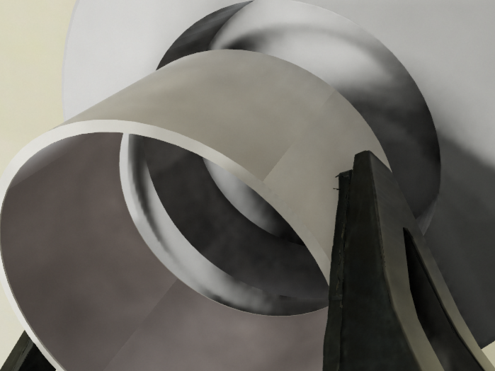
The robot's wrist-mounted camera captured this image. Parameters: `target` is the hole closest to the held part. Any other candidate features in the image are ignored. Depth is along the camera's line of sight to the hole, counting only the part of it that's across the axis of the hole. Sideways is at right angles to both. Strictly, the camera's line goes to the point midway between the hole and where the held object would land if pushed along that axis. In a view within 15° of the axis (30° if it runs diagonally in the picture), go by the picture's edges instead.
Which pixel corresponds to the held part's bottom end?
[242, 201]
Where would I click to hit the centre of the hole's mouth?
[274, 164]
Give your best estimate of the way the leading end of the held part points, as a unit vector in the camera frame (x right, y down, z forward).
[0.39, -0.46, 0.80]
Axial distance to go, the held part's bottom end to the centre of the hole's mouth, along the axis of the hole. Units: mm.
3.7 mm
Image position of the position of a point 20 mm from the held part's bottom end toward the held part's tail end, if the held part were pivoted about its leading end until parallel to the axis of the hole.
[206, 235]
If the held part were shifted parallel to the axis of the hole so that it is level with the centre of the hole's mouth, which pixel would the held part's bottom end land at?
[247, 195]
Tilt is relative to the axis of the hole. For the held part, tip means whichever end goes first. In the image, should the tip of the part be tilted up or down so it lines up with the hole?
down
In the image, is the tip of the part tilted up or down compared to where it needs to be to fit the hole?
up
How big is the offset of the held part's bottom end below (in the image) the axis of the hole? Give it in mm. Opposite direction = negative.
0.9
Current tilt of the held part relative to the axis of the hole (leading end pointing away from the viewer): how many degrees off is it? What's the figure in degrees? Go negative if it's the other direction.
0
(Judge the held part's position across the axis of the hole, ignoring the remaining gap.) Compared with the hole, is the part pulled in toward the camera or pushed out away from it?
Pushed out
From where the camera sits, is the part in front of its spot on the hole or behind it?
behind
